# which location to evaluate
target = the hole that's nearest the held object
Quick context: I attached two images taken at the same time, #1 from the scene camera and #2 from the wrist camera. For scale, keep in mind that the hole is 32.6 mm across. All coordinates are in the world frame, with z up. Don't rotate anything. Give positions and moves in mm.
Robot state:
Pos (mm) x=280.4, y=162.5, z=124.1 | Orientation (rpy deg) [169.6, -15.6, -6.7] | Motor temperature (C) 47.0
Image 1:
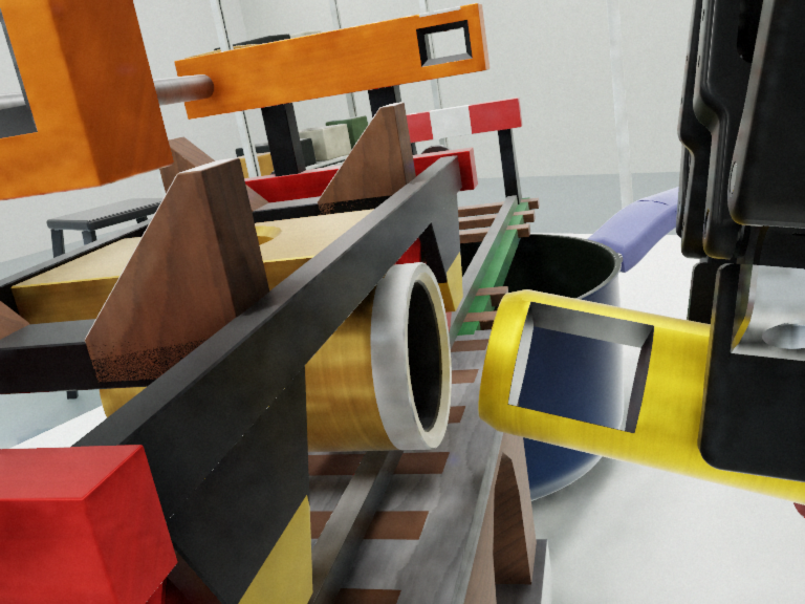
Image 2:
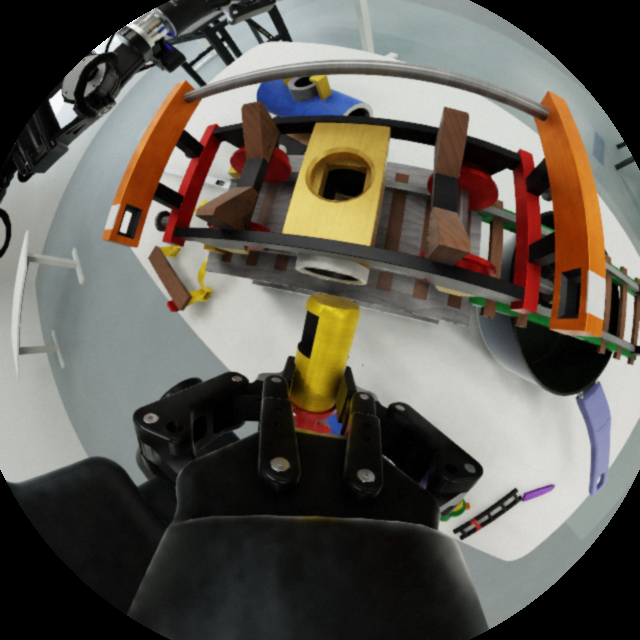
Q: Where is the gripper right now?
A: x=280.4, y=162.5, z=124.1
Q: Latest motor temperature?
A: 47.0 C
